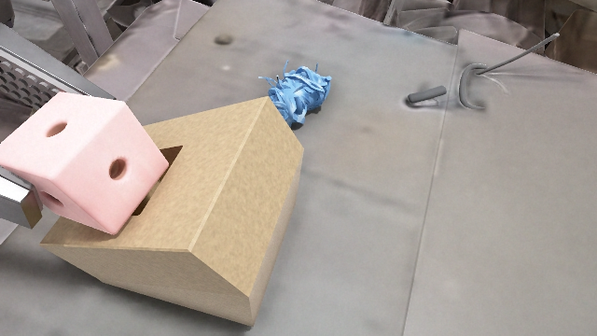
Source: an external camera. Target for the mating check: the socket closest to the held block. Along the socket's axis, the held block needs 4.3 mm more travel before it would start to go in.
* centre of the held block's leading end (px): (114, 189)
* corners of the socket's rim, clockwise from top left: (133, 154), (184, 144), (139, 215), (87, 217)
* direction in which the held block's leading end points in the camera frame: [0.21, 0.64, 0.74]

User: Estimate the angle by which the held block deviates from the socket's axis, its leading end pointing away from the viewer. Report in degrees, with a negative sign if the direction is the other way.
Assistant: 15

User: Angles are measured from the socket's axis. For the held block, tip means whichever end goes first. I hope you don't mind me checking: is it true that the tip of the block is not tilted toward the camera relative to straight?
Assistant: Yes

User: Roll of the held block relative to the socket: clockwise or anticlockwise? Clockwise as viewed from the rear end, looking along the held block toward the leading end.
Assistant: clockwise

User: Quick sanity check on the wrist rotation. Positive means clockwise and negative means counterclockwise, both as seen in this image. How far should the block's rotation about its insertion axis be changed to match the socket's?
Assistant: -7°

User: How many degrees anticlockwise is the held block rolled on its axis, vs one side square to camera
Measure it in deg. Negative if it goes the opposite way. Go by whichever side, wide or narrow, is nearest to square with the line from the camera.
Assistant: 19

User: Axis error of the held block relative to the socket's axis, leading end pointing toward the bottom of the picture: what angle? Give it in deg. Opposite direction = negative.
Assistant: 6

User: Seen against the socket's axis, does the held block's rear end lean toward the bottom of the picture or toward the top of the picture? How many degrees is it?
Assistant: 6 degrees up
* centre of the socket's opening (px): (135, 181)
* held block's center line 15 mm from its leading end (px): (86, 161)

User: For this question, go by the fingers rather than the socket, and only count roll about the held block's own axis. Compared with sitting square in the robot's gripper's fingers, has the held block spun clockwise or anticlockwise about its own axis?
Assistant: clockwise

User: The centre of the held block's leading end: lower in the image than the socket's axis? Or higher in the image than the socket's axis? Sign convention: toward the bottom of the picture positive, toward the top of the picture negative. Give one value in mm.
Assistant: 6.7
